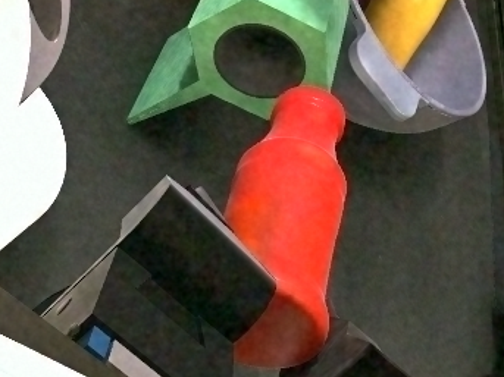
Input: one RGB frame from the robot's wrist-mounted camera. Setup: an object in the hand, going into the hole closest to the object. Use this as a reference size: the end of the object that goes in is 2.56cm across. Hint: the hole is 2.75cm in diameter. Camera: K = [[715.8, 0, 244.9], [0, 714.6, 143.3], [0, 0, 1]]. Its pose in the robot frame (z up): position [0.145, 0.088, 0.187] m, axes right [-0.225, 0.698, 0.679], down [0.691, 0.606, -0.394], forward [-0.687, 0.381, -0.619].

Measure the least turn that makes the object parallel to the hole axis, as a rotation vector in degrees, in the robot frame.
[0, 3, 4]
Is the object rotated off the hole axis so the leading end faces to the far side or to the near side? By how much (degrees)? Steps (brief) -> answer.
If it were straight, the object would be seen about 43° from end-on
It's seen about 38° from end-on
Its tail end leans 43 - 38 = 5° to the near side, so its leading end points to the far side
Answer: 5° to the far side
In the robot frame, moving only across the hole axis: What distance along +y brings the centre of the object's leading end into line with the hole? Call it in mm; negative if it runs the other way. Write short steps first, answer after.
Move right ≈ -19.0 mm, along [0.00, 0.83, 0.56]
Move to the far side ≈ 3.3 mm, along [0.00, 0.56, -0.83]
y: -19.0 × 0.83 + 3.3 × 0.56 = -13.9 mm
Answer: -13.9
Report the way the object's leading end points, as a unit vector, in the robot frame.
[-1.00, 0.06, -0.06]
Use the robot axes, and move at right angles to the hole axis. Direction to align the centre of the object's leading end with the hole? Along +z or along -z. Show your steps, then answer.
Move right ≈ -19.0 mm, along [0.00, 0.83, 0.56]
Move to the far side ≈ 3.3 mm, along [0.00, 0.56, -0.83]
z: -19.0 × 0.56 + 3.3 × -0.83 = -13.4 mm
Answer: -z
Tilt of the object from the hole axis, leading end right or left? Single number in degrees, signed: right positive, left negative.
1
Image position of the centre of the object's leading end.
x=309, y=113
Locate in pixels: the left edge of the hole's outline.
x=217, y=50
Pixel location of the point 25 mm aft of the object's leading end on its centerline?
x=294, y=169
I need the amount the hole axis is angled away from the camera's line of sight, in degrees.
40
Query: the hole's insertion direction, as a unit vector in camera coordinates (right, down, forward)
[0.22, -0.69, 0.69]
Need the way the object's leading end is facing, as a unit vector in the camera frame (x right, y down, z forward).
[0.23, -0.63, 0.74]
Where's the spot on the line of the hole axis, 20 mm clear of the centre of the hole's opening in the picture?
x=244, y=104
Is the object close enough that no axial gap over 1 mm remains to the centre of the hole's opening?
no
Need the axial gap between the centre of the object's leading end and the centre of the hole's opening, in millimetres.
19.7
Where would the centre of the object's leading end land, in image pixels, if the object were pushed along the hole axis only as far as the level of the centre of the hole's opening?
x=319, y=71
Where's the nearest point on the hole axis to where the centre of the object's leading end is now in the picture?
x=245, y=103
